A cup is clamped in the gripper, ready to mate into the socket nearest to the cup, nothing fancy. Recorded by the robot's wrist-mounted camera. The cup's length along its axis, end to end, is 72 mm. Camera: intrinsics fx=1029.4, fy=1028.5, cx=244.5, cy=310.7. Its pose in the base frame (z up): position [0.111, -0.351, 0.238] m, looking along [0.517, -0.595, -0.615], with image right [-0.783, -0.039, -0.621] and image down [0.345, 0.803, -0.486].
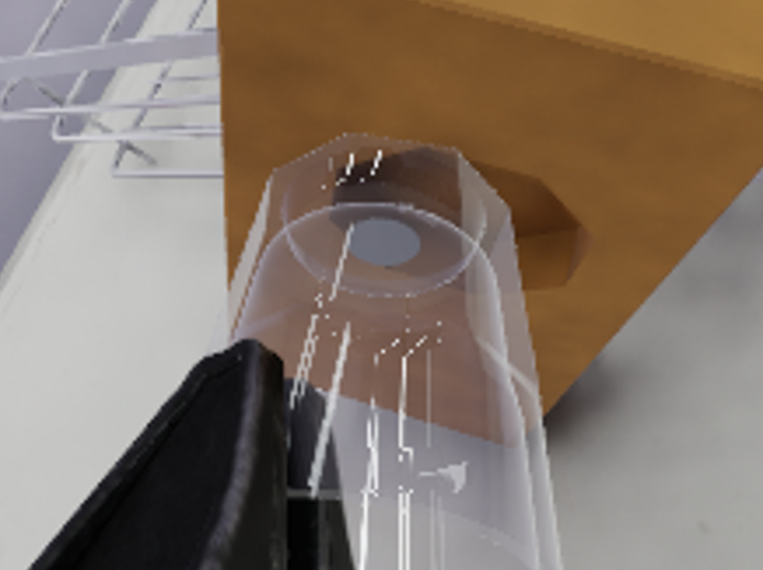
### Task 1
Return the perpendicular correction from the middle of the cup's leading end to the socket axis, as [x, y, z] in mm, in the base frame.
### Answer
[-6.3, 2.4, -13.6]
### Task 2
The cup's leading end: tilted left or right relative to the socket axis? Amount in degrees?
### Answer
9° left
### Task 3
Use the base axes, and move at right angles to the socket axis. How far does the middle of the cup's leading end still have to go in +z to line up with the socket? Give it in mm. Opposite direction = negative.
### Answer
-13.6
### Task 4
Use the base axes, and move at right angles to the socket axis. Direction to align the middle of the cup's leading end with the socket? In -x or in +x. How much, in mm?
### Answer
6.3 mm -x
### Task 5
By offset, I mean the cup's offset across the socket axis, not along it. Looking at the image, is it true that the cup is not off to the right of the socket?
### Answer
Yes
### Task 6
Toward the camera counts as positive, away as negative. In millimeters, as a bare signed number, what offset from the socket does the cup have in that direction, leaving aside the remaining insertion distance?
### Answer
6.1
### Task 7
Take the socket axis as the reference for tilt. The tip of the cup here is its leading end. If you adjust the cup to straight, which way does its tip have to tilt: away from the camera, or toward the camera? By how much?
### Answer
Toward the camera, 11 degrees
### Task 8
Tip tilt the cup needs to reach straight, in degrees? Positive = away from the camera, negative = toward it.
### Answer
-11°
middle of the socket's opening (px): (454, 229)
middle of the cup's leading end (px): (382, 219)
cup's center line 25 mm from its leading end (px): (371, 326)
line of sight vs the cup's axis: 50°
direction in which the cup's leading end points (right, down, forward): [0.15, -0.81, 0.56]
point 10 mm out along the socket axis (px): (442, 273)
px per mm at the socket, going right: 5.2
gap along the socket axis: 5.5 mm
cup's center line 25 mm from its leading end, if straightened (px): (346, 334)
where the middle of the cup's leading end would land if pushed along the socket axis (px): (389, 195)
